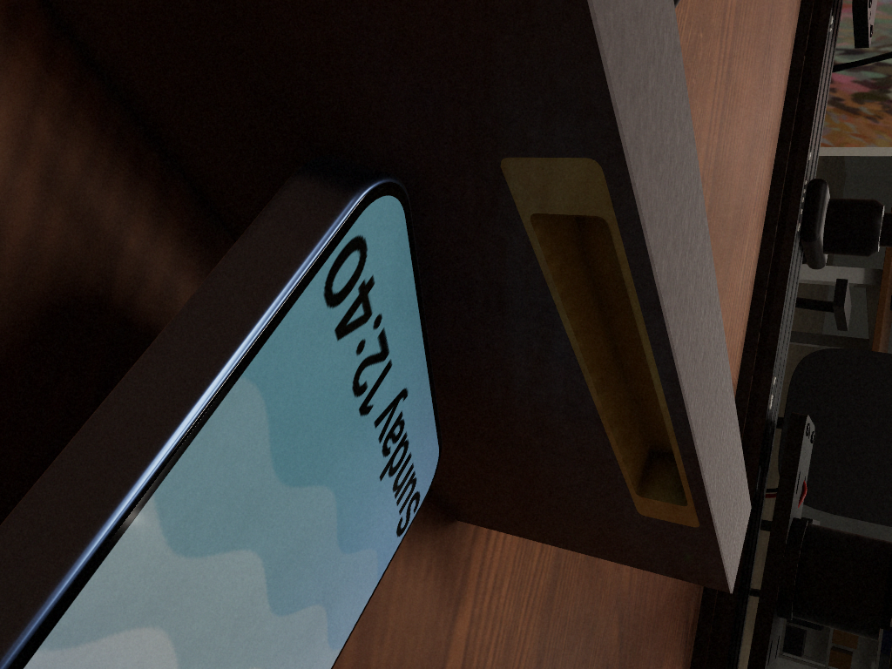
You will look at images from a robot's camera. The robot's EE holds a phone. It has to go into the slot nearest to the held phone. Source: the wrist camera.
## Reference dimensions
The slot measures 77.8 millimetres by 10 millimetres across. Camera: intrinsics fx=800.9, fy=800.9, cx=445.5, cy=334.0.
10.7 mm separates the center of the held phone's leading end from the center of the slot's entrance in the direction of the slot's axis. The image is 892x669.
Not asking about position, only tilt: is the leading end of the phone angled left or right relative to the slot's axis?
Right
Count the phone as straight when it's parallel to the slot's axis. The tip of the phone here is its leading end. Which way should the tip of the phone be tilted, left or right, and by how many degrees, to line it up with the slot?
Left, 5.2 degrees
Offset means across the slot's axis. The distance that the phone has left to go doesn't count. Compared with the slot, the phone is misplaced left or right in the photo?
Left
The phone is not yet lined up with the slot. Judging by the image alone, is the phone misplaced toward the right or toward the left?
Toward the left
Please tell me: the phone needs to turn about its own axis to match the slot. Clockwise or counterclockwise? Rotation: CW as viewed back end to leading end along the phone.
Counterclockwise
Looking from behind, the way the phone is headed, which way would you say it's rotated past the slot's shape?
Clockwise.
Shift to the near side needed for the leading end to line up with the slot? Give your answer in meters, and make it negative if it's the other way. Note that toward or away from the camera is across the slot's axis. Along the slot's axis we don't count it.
-0.0109
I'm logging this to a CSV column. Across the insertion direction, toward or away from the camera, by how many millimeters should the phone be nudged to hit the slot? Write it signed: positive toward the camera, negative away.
-10.9
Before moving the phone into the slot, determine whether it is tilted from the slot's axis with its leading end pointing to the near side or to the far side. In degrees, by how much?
Far side, 1.4°
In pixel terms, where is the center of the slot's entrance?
[625, 391]
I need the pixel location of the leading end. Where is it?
[407, 334]
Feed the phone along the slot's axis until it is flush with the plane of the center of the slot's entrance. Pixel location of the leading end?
[436, 275]
